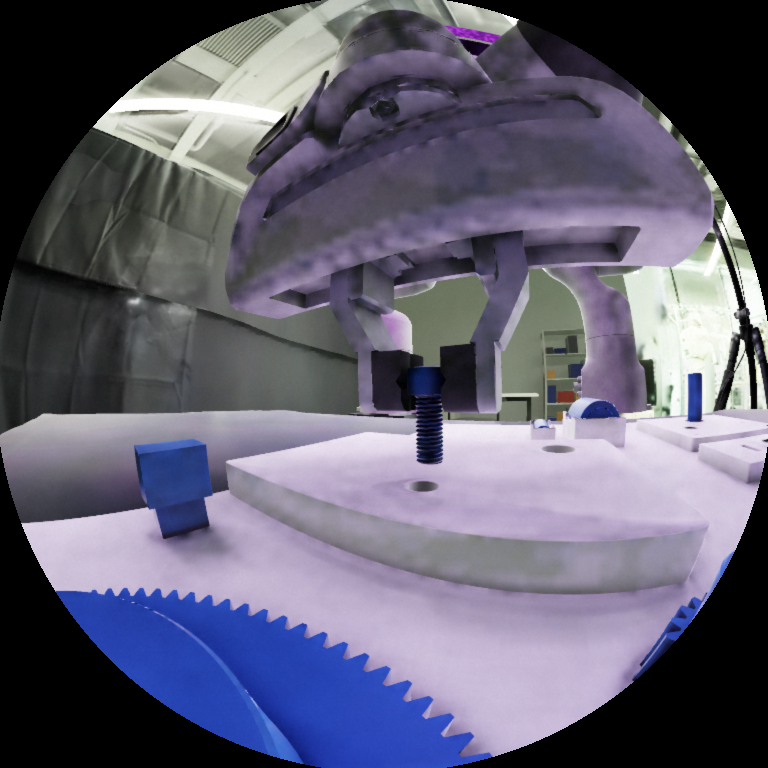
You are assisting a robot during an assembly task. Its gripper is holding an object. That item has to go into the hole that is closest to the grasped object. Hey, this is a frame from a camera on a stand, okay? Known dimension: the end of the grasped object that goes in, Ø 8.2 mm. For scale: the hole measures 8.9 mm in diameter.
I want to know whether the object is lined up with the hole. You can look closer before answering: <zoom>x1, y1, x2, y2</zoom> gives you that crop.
<zoom>370, 350, 540, 520</zoom>
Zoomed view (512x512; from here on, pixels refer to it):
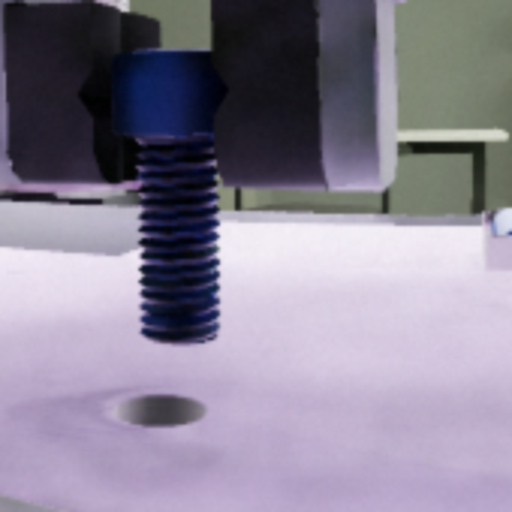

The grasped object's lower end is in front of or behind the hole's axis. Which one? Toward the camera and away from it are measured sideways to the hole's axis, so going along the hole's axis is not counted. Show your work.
Leading end at [180, 335], hole at [160, 409]
Gap along the axis ≈ 6.5 mm
Pushed straight in, it lands at [178, 396]
Its miss has a component of 13.3 px away from the viewer
Scale that way ≈ 3.33 px/mm
Offset = 13.3 / 3.33 = 4.0 mm
Answer: behind

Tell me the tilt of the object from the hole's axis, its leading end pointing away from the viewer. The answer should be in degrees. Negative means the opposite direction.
+1

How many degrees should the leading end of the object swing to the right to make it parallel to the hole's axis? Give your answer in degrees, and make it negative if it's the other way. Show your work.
Leading end at [180, 335]
20 mm back along its center line: [180, 136]
If it were straight, that would be at [180, 135]
The difference has a component of 0.4 px to the right
At about 10.18 px/mm, that's 0.4 / 10.18 = 0.0 mm
Its rear end leans asin(0.0 / 20) = 0° that way
Answer: 0
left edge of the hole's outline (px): [113, 408]
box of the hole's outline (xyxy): [114, 394, 206, 425]
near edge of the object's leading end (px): [180, 346]
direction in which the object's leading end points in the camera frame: [0.01, 1.00, -0.01]
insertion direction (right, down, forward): [0.01, 1.00, -0.03]
